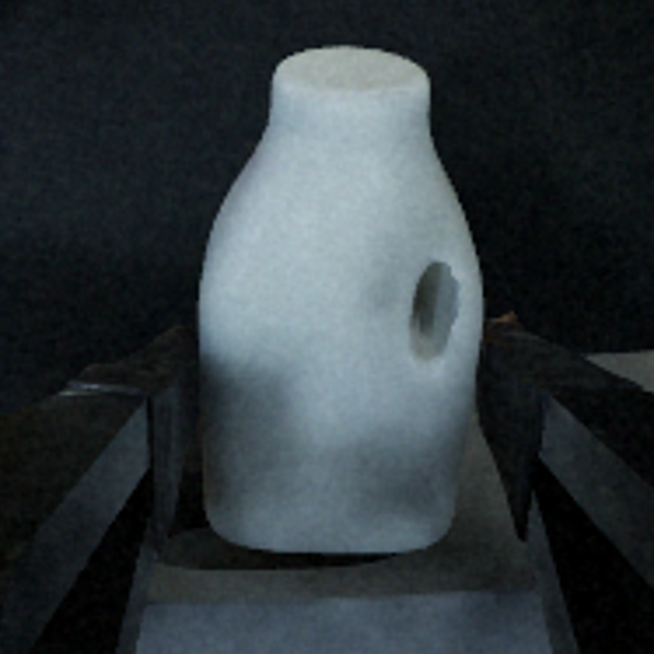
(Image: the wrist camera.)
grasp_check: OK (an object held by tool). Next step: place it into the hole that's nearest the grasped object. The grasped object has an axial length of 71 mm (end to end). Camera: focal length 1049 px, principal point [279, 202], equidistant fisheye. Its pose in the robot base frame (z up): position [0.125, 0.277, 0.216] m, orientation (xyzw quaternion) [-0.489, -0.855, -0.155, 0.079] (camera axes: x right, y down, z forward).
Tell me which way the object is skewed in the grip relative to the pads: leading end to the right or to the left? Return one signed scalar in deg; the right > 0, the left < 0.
-2
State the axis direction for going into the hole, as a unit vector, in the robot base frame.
[0.82, 0.57, 0.00]
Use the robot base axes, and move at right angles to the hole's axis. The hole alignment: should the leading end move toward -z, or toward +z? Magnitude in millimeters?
3.9 mm -z
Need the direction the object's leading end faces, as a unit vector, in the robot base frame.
[0.78, 0.57, -0.27]
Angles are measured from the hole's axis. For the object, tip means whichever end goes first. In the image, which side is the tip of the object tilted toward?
Left
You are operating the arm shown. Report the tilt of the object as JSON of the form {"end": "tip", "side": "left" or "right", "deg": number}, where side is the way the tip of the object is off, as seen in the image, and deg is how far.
{"end": "tip", "side": "left", "deg": 3}
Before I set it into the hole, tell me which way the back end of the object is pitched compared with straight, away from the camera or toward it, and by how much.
Toward the camera by 15°
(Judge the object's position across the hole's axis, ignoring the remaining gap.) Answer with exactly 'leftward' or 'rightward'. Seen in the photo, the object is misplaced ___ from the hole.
rightward
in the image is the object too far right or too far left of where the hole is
too far right
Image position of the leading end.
[328, 491]
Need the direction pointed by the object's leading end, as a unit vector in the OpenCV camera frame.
[-0.02, 0.89, 0.46]
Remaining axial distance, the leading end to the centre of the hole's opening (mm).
4.8 mm
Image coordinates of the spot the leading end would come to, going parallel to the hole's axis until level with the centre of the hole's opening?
[329, 516]
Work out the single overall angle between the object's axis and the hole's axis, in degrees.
16
